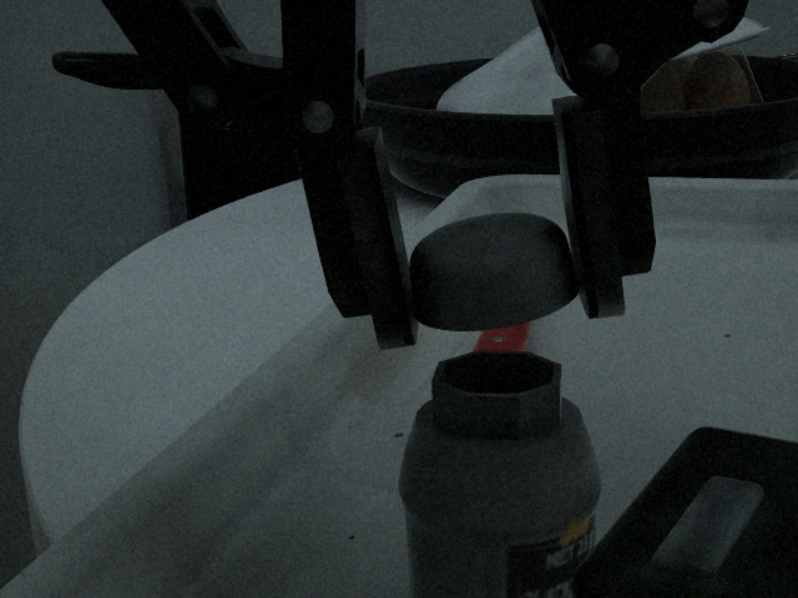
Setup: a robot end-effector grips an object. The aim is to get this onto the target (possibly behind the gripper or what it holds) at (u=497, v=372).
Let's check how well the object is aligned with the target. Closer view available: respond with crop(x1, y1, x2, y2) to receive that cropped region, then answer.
crop(360, 220, 650, 510)
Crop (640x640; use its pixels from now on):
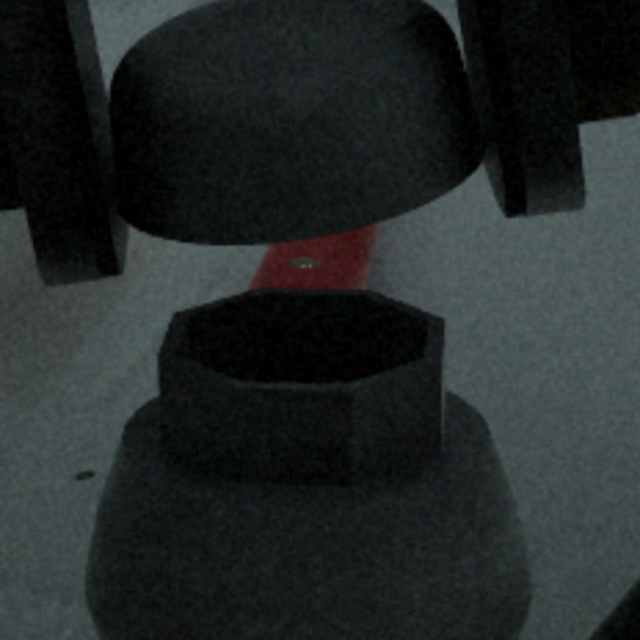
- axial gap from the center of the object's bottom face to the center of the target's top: 14.3 mm
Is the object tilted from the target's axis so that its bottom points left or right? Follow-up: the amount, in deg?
right, 8°
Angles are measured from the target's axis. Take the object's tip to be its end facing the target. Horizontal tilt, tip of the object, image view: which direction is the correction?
Left
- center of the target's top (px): (303, 336)
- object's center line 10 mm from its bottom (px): (279, 55)
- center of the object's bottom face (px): (298, 168)
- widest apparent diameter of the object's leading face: 377 px
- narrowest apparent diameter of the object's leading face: 132 px
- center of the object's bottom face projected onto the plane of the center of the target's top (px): (301, 329)
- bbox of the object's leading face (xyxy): [115, 100, 487, 245]
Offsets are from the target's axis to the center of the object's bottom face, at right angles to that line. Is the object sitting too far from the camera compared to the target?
Yes
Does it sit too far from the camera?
Yes.
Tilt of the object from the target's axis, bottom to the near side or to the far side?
far side
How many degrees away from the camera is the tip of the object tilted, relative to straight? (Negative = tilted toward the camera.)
3°
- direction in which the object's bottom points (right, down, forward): [0.18, 0.92, 0.34]
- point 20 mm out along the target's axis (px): (299, 107)
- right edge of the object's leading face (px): (486, 140)
